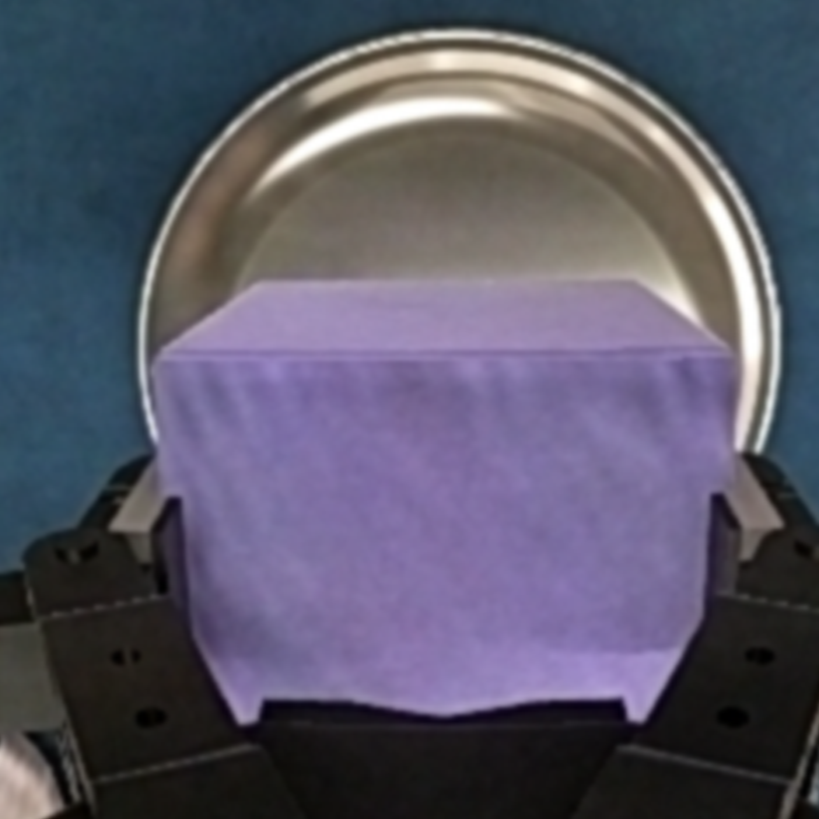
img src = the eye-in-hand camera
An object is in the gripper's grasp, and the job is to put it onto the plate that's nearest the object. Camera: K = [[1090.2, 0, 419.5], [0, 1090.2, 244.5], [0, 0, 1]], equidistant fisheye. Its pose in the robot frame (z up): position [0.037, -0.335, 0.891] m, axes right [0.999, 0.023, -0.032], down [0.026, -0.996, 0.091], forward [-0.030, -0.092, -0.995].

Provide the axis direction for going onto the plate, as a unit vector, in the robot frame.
[0.00, 0.00, -1.00]
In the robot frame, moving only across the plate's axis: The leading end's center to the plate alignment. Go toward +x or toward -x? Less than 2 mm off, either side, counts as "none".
none
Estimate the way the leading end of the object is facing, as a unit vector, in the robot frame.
[-0.01, 0.00, -1.00]
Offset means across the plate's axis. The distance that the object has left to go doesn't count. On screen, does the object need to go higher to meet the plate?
Yes
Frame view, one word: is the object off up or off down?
down
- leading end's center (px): [449, 474]
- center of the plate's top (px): [458, 375]
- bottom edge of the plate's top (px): [456, 625]
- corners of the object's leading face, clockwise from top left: [255, 280], [642, 278], [629, 646], [270, 647]
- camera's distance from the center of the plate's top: 21.8 cm
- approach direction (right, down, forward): [0.03, -0.09, 1.00]
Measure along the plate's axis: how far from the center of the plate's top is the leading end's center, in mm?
Hard to tell when looking along the axis: probably 4 to 26 mm. A side view would settle it.
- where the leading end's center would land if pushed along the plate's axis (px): [450, 445]
